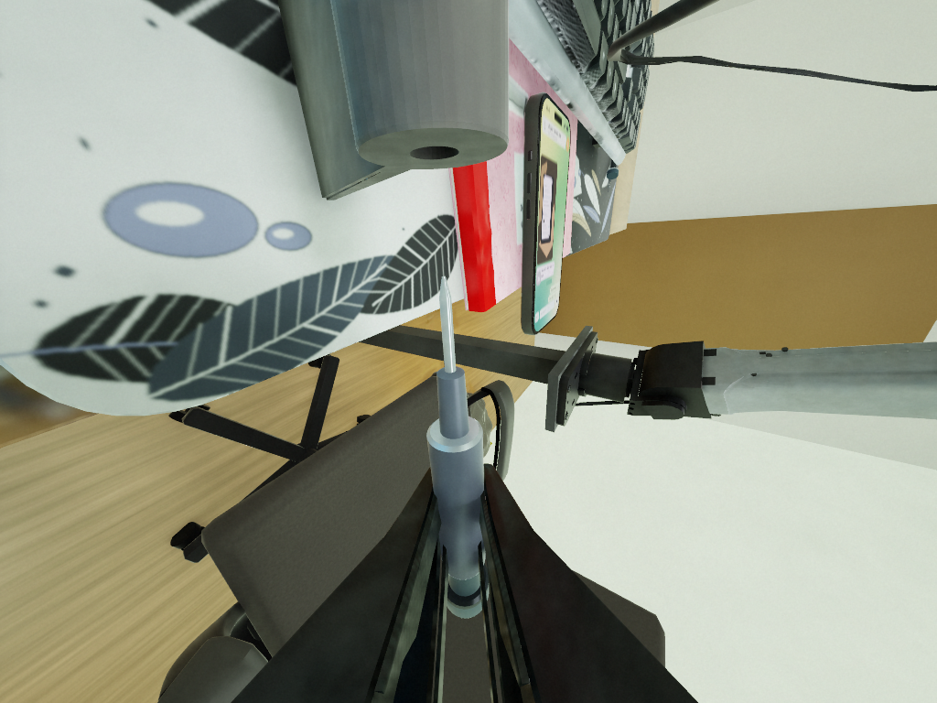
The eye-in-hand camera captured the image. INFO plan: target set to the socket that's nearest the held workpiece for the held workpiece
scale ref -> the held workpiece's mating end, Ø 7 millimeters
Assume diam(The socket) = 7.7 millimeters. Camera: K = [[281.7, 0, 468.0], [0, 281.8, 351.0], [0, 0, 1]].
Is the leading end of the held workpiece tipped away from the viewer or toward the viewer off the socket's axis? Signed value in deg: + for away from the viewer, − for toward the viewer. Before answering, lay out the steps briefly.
Leading end at (443, 276)
50 mm back along its center line: (457, 471)
If it were straight, that would be at (461, 476)
The difference has a component of 4.9 px away from the viewer
At about 3.02 px/mm, that's 4.9 / 3.02 = 1.6 mm
Its tail end leans asin(1.6 / 50) = 2° that way, so its leading end points toward the viewer
So: -2

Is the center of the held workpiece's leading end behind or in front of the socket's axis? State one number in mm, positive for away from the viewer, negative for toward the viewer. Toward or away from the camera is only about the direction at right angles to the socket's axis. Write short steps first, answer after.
Leading end at (443, 276), socket at (434, 153)
Gap along the axis ≈ 19.1 mm
Pushed straight in, it lands at (433, 156)
Its miss has a component of 2.8 px away from the viewer
Scale that way ≈ 1.66 px/mm
Offset = 2.8 / 1.66 = 1.7 mm
So: +1.7

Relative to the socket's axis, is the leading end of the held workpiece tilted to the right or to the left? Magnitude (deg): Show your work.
Leading end at (443, 276)
50 mm back along its center line: (457, 471)
If it were straight, that would be at (461, 476)
The difference has a component of 3.2 px to the left
At about 3.87 px/mm, that's 3.2 / 3.87 = 0.8 mm
Its tail end leans asin(0.8 / 50) = 1° that way, so its leading end points to the right
So: right, 1°
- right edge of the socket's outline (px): (459, 152)
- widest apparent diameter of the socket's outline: 49 px
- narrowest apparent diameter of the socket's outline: 13 px
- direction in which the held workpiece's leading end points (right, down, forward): [-0.04, -0.91, -0.41]
